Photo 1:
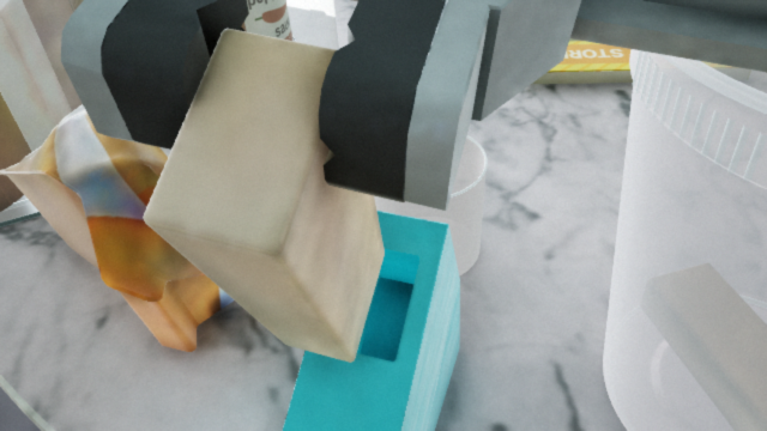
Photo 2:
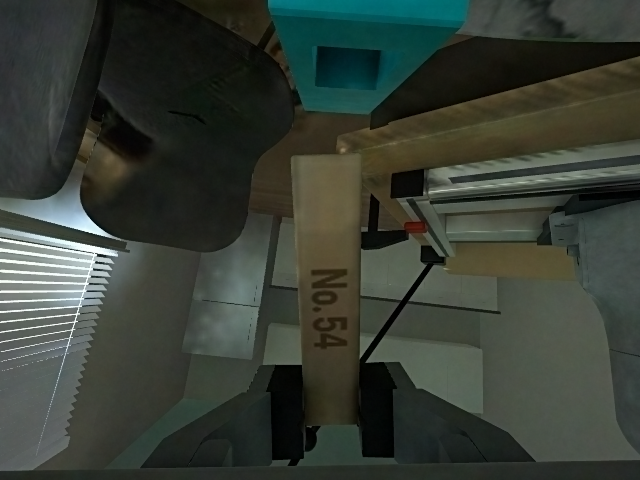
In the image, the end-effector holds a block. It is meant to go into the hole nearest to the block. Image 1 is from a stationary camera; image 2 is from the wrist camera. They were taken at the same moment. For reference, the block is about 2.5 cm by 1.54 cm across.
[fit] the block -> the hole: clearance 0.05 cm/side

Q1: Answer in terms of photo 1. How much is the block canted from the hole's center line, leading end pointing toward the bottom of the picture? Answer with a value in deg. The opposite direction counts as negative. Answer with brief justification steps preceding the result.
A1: Leading end at [335, 297]
50 mm back along its center line: [290, 211]
If it were straight, that would be at [256, 223]
The difference has a component of 10.3 px toward the top of the picture
At about 6.68 px/mm, that's 10.3 / 6.68 = 1.5 mm
Its rear end leans asin(1.5 / 50) = 2° that way, so its leading end points toward the bottom of the picture
=> +2
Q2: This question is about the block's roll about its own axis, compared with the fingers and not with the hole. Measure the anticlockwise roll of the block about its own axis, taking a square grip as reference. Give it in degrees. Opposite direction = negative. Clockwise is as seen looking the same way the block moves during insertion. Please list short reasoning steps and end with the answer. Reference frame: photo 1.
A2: Across its leading end, its midline runs from [301, 288] to [370, 306]
Square in the fingers, that would run from [301, 289] to [370, 305]
So it's rolled about 1° clockwise
=> -1
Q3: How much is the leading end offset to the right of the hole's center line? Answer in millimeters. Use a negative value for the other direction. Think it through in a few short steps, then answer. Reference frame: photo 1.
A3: Leading end at [335, 297], hole at [375, 300]
Gap along the axis ≈ 18.0 mm
Pushed straight in, it lands at [352, 313]
Its miss has a component of 22.2 px to the left
Scale that way ≈ 4.1 px/mm
Offset = 22.2 / 4.1 = 5.4 mm
=> -5.4
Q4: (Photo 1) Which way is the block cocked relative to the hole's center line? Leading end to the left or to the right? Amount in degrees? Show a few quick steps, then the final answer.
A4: Leading end at [335, 297]
50 mm back along its center line: [290, 211]
If it were straight, that would be at [256, 223]
The difference has a component of 33.6 px to the right
At about 6.81 px/mm, that's 33.6 / 6.81 = 4.9 mm
Its rear end leans asin(4.9 / 50) = 6° that way, so its leading end points to the left
=> left, 6°
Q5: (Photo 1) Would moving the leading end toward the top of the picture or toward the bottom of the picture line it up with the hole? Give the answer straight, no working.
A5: up
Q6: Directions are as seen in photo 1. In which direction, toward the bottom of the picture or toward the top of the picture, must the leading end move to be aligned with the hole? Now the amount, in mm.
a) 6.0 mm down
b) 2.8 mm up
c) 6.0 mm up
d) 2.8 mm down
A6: b
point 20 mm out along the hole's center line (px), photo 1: [359, 281]
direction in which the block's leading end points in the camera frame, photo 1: [0.06, 0.36, 0.93]
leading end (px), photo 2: [324, 157]
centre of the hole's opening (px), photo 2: [350, 73]
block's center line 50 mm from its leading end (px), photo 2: [328, 327]
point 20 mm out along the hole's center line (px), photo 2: [343, 167]
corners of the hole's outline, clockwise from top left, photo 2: [311, 45], [406, 52], [375, 90], [315, 86]
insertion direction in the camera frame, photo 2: [0.06, -0.95, -0.31]
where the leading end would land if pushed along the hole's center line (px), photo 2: [329, 77]
